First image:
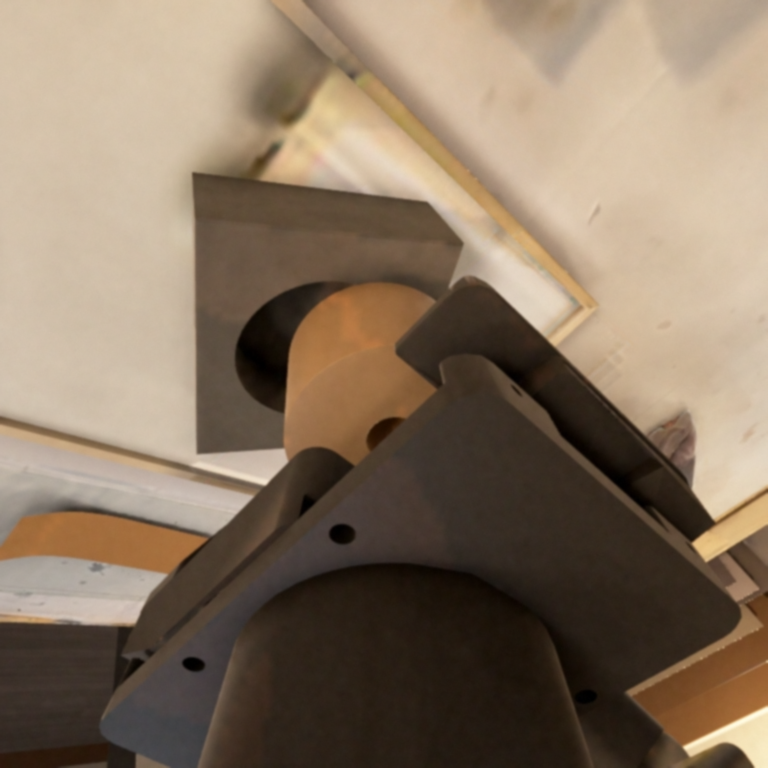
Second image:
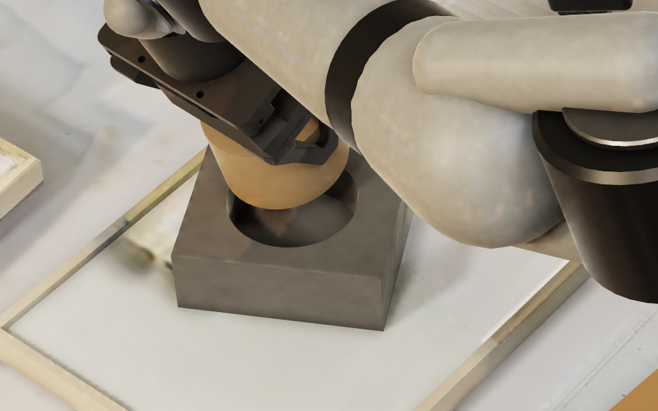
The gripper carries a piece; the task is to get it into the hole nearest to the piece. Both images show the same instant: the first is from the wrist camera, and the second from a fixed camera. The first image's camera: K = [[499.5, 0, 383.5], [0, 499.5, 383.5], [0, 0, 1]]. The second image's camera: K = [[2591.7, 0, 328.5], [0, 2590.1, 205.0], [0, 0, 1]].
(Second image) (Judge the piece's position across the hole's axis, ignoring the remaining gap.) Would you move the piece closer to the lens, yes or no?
Yes
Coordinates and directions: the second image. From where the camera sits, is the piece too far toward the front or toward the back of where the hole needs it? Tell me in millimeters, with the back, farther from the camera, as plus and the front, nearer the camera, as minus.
+19.3 mm
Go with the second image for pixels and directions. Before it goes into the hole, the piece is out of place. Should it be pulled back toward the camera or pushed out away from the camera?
Pulled back
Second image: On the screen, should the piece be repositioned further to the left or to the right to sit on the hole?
It should be repositioned further to the right.
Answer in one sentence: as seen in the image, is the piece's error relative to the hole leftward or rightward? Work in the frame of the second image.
Its error is leftward.
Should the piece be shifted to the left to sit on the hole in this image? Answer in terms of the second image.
No
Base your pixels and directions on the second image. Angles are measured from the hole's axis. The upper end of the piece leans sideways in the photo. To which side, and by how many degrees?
Left, 10°
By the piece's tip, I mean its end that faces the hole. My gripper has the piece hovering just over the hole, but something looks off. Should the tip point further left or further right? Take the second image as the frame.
Further left.
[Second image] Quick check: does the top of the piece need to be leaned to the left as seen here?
No.
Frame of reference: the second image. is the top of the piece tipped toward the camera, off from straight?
yes
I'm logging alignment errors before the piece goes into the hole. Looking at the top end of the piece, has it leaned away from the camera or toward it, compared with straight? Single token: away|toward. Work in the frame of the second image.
toward
